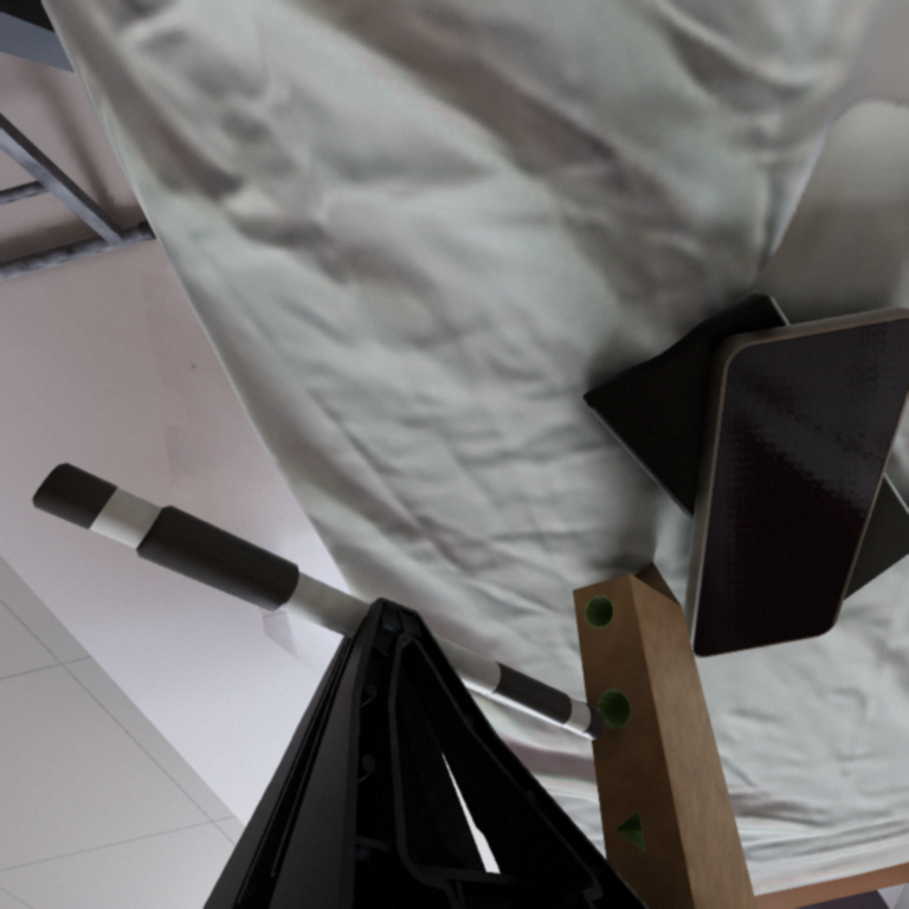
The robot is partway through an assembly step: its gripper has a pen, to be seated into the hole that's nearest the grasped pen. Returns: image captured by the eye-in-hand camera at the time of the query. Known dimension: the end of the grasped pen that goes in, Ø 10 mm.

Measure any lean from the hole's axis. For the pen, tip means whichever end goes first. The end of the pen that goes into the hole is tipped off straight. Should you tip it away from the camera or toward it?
away
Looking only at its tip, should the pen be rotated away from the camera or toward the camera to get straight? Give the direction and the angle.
Away from the camera, 8.8°
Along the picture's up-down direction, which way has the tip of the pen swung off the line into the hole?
Downward
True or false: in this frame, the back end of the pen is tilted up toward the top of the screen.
True
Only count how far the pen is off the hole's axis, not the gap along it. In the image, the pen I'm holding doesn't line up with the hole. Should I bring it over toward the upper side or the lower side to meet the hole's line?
upper
